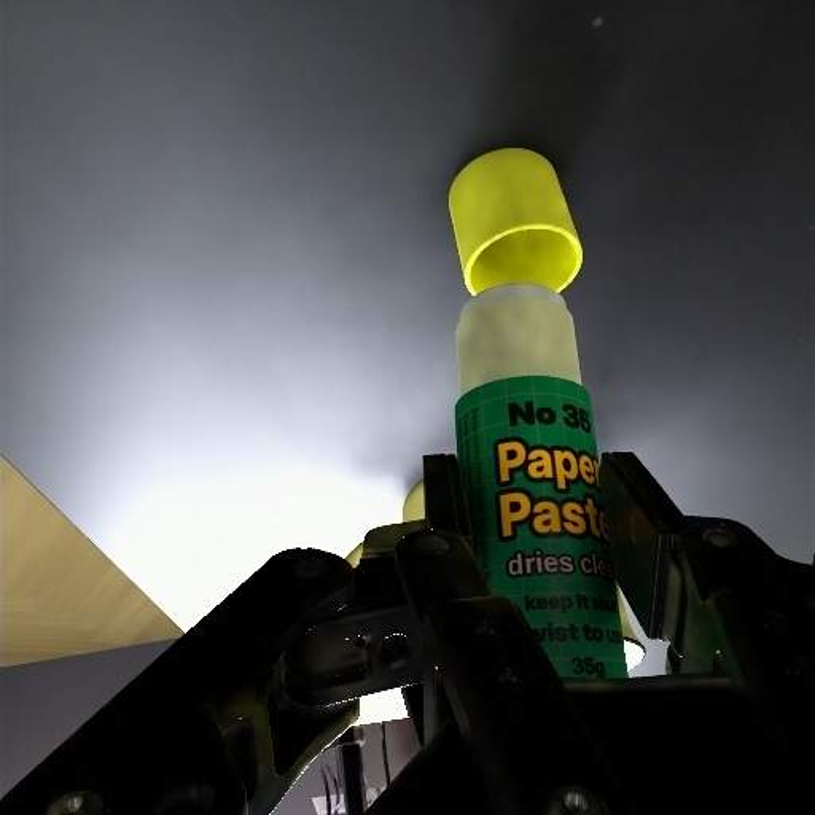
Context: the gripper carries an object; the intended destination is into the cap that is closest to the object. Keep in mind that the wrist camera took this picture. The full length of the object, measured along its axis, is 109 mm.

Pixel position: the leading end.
(512, 310)
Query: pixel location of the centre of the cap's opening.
(523, 268)
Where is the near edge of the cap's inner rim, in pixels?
(514, 231)
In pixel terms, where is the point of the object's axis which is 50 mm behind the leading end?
(532, 516)
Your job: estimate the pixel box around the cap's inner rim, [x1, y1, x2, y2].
[470, 229, 577, 304]
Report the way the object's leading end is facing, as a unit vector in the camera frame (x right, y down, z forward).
[-0.03, -0.91, 0.42]
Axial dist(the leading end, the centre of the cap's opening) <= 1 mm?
no
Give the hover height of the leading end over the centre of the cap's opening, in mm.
18.7 mm
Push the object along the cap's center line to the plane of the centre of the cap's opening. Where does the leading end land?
(497, 252)
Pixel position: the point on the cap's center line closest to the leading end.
(539, 325)
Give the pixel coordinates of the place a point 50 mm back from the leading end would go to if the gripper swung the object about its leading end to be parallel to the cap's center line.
(561, 501)
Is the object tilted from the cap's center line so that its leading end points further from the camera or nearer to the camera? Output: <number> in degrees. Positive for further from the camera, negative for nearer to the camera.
-7
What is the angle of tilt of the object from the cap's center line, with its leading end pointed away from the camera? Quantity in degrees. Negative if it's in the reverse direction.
-7
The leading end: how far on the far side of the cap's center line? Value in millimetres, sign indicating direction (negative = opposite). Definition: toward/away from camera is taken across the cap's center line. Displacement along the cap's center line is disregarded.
-8.5
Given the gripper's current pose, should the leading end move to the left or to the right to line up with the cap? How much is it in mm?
right, 5.2 mm
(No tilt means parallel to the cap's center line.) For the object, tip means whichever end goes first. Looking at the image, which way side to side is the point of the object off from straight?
Right
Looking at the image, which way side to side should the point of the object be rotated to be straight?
Left
